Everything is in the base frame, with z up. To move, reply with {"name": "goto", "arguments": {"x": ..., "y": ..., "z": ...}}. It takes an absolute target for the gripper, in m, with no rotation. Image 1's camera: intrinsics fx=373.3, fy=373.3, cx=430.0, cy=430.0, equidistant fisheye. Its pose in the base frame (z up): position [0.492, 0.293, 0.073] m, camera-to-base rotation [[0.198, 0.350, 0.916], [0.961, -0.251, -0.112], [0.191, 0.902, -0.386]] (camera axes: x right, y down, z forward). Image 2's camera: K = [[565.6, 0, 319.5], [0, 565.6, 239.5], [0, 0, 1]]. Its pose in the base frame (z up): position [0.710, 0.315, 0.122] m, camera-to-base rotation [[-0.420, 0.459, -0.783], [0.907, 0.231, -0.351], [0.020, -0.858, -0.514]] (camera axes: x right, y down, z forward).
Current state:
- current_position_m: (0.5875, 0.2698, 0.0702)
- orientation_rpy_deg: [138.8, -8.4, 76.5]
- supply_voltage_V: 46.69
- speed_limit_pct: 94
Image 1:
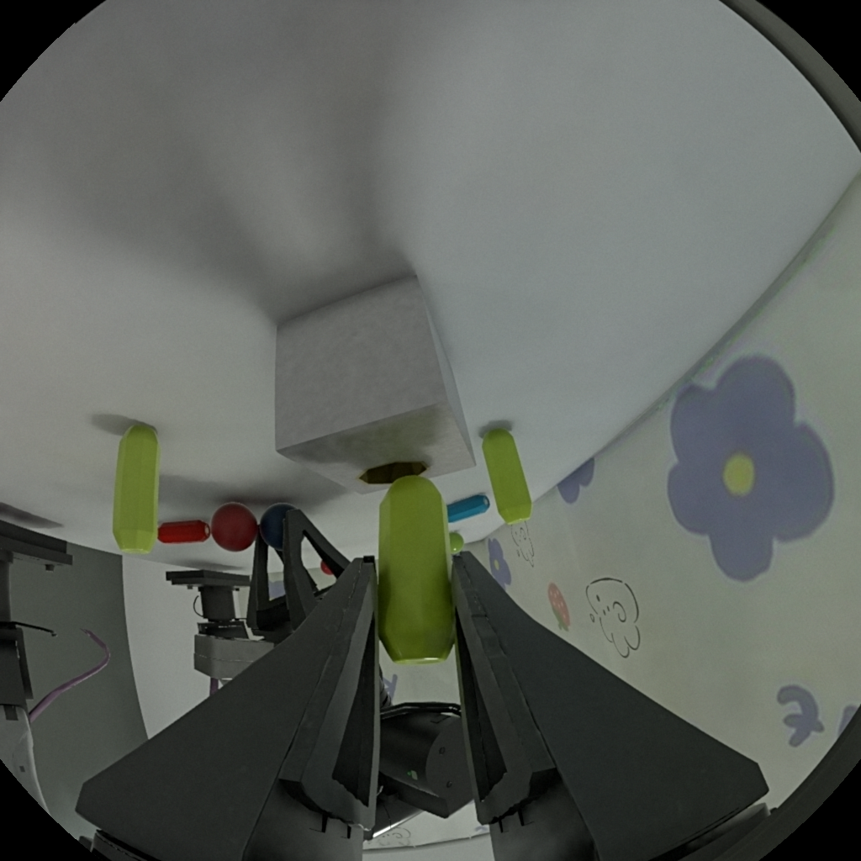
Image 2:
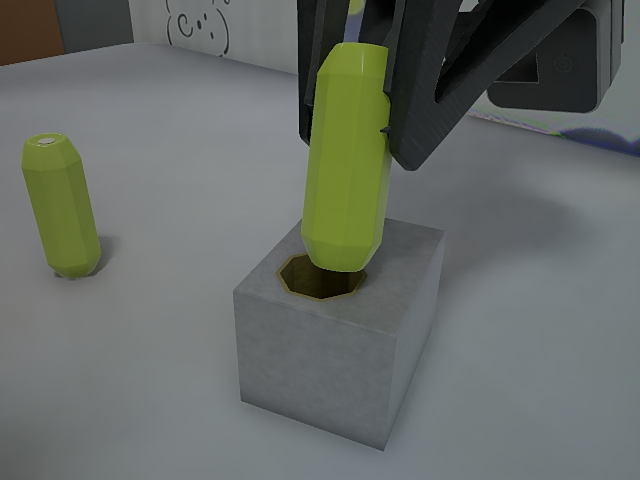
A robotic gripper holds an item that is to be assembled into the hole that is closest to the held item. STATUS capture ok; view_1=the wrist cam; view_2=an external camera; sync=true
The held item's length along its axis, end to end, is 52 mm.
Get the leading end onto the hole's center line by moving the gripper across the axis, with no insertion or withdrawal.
{"name": "goto", "arguments": {"x": 0.5861, "y": 0.2648, "z": 0.0702}}
